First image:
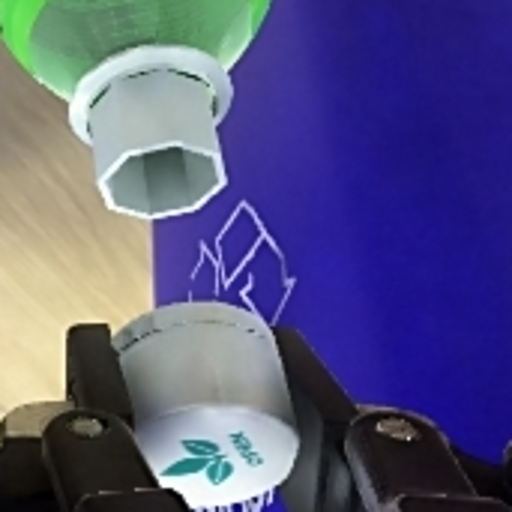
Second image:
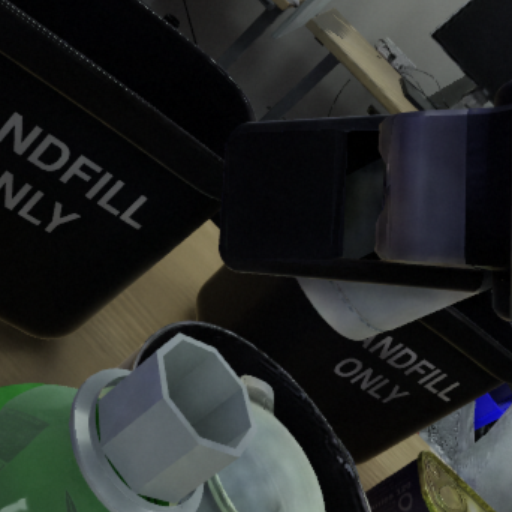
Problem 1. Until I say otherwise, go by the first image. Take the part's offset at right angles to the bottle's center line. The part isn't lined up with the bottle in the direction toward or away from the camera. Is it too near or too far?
Too far
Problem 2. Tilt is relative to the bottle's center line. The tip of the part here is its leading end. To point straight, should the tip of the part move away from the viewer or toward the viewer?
toward
